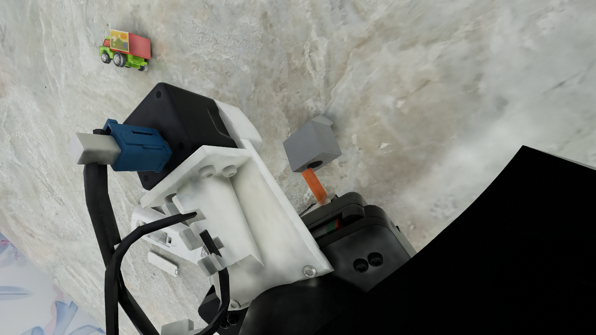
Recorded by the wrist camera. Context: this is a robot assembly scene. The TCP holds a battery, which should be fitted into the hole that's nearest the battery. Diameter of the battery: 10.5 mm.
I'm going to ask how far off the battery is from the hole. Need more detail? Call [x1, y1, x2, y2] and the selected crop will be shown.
[260, 130, 360, 230]
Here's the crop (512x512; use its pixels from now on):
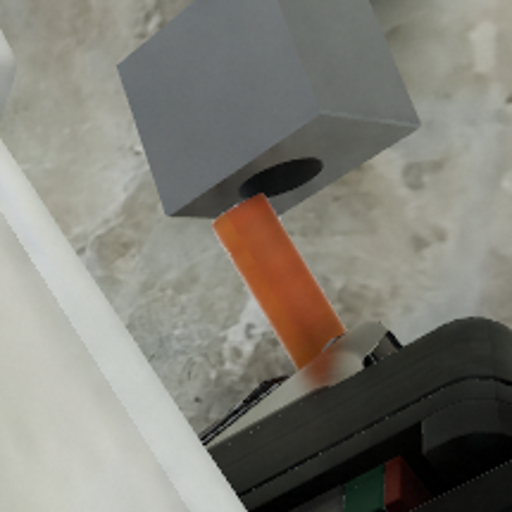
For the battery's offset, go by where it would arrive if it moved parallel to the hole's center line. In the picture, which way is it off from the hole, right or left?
left
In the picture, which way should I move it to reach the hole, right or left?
right
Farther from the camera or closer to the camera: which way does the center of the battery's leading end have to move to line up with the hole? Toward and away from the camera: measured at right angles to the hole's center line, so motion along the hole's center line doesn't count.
Farther
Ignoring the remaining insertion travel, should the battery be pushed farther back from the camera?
Yes.
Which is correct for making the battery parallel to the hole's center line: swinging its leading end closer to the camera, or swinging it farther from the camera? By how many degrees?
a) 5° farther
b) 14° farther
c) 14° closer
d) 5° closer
b
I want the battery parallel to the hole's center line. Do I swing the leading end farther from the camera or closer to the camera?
Farther
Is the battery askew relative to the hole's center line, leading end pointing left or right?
Left
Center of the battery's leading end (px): (235, 206)
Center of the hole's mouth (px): (280, 179)
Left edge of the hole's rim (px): (237, 194)
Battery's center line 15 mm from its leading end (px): (281, 283)
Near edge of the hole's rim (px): (276, 164)
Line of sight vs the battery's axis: 86°
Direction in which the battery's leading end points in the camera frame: [-0.51, -0.85, 0.10]
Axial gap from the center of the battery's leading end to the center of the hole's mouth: 4.1 mm
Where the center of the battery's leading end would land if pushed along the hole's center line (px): (227, 184)
